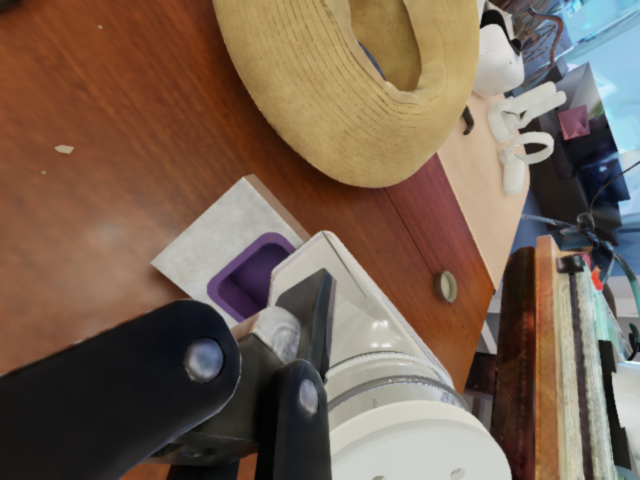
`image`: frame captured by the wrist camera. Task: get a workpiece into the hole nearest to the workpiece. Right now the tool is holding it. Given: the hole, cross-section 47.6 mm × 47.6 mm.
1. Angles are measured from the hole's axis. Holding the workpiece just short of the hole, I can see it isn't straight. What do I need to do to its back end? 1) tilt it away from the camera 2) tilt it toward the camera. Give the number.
1

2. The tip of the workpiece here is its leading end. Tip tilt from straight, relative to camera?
3° away from the camera.

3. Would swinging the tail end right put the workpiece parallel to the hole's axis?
no

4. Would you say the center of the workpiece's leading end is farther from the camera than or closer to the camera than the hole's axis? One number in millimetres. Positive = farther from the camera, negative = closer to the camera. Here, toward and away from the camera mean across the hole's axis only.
-12
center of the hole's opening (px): (271, 291)
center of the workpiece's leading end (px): (319, 275)
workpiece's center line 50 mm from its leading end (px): (338, 328)
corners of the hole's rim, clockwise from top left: (210, 289), (272, 236), (328, 293), (269, 340)
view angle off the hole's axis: 29°
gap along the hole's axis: 3 mm
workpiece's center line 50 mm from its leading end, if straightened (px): (330, 333)
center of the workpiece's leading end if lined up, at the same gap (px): (270, 294)
